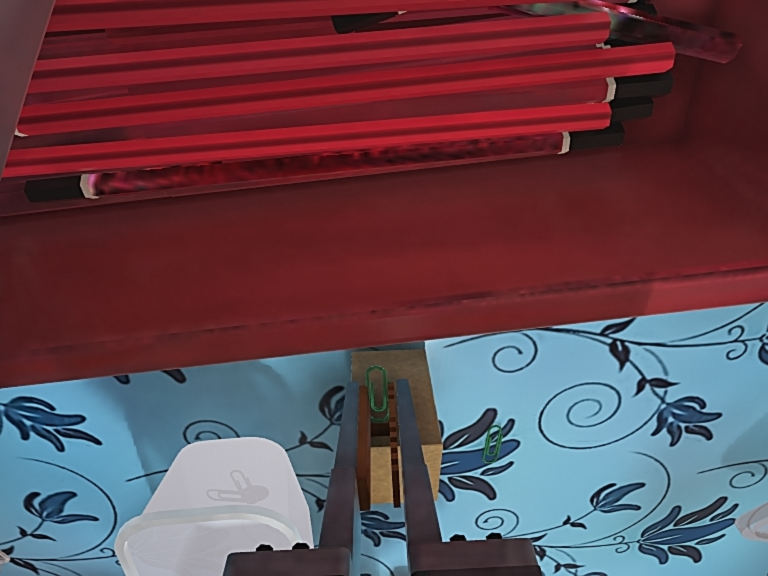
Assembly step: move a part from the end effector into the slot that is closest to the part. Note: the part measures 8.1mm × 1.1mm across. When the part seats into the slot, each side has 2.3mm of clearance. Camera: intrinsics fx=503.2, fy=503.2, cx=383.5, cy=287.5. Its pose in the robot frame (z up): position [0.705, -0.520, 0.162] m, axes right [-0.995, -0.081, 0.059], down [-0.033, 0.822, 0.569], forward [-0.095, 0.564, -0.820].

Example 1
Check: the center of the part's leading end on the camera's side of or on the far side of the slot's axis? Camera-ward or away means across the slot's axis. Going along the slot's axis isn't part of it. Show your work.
Leading end at (379, 421), slot at (380, 429)
Gap along the axis ≈ 1.9 mm
Pushed straight in, it lands at (379, 425)
Its miss has a component of 4.1 px away from the camera
Scale that way ≈ 2.21 px/mm
Offset = 4.1 / 2.21 = 1.9 mm
Final answer: Far side
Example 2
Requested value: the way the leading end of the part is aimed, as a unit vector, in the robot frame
[-0.09, 0.99, -0.07]
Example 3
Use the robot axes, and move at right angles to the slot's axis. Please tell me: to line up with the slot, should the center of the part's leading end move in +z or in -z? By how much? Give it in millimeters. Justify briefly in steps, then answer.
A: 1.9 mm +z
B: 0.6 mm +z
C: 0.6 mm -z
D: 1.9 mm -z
Move right ≈ 0.4 mm, along [-1.00, -0.08, 0.05]
Move away from the camera ≈ -1.9 mm, along [-0.05, 0.00, -1.00]
z: 0.4 × 0.05 + -1.9 × -1.0 = 1.9 mm
Final answer: A
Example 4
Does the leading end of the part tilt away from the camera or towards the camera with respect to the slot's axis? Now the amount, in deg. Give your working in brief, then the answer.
If it were straight, the part would be seen about 40° from end-on
It's seen about 37° from end-on
Its rear end leans 40 - 37 = 3° towards the camera, so its leading end points away from the camera
Final answer: Away, 3 deg
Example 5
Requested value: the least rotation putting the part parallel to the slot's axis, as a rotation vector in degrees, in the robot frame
[4, 0, -1]
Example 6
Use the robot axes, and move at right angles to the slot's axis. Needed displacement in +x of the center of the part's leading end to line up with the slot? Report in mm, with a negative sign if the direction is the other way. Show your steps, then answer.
Move right ≈ 0.4 mm, along [-1.00, -0.08, 0.05]
Move away from the camera ≈ -1.9 mm, along [-0.05, 0.00, -1.00]
x: 0.4 × -1.0 + -1.9 × -0.05 = -0.3 mm
Final answer: -0.3
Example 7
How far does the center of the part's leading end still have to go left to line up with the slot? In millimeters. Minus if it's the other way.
-0.4
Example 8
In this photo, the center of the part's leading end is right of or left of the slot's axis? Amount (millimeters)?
Left, 0.4 mm
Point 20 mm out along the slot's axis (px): (380, 390)
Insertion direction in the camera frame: [0.00, 0.82, 0.57]
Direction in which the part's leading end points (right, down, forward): [0.01, 0.78, 0.62]
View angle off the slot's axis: 40 deg
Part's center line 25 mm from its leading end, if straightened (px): (378, 371)
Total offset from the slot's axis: 1.9 mm
